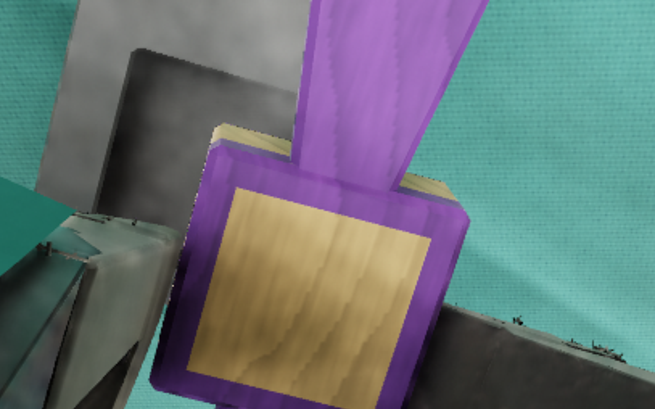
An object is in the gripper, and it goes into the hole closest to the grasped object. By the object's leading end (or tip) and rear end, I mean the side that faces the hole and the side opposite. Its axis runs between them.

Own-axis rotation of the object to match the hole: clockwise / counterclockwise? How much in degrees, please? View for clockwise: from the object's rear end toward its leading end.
0.9 degrees clockwise

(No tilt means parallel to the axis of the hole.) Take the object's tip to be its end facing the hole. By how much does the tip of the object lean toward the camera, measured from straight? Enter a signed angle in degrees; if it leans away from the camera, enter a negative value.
-2.7°

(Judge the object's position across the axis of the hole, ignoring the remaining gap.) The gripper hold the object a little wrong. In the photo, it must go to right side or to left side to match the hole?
Left side

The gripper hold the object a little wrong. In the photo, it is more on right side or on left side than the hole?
Right side

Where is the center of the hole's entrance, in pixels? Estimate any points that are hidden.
(210, 176)

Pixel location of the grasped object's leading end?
(301, 263)

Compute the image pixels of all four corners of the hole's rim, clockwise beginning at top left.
(132, 45), (342, 106), (281, 296), (83, 243)

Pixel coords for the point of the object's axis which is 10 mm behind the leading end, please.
(304, 288)

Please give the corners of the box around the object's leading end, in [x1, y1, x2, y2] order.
[157, 118, 450, 395]

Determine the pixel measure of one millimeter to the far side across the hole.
5.8

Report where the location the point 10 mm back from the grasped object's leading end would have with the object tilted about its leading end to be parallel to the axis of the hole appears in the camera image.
(304, 292)

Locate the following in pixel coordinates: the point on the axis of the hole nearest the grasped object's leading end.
(195, 255)

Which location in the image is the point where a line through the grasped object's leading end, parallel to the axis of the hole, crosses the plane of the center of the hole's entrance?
(294, 182)

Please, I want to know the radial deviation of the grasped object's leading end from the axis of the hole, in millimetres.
14.1
